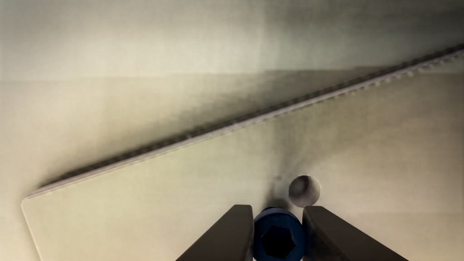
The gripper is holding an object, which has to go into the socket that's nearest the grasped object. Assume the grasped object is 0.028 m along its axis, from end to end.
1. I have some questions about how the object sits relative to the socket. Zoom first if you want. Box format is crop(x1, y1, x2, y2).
crop(200, 101, 360, 261)
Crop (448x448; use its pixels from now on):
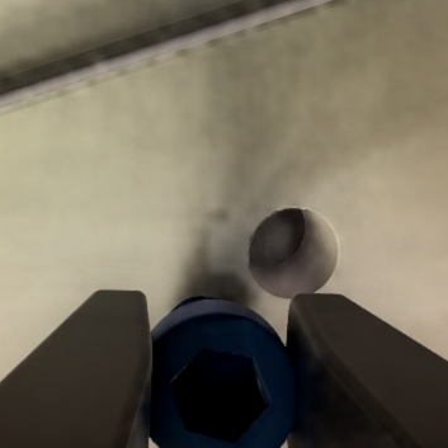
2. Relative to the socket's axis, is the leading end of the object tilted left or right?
Right
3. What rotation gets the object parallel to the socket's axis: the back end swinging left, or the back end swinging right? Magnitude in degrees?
Right, 6.5°
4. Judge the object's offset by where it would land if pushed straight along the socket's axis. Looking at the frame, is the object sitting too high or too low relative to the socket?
Too low
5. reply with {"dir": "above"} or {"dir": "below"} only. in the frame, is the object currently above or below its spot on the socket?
{"dir": "below"}
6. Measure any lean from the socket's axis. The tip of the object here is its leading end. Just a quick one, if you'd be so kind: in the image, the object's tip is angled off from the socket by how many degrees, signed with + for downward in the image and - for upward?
+6.3°
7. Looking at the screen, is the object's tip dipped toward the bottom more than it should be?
Yes
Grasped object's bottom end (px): [202, 336]
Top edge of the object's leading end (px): [202, 294]
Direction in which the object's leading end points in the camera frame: [0.04, 0.03, 1.00]
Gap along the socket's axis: 2 mm
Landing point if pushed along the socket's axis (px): [200, 331]
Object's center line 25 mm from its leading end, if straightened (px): [251, 420]
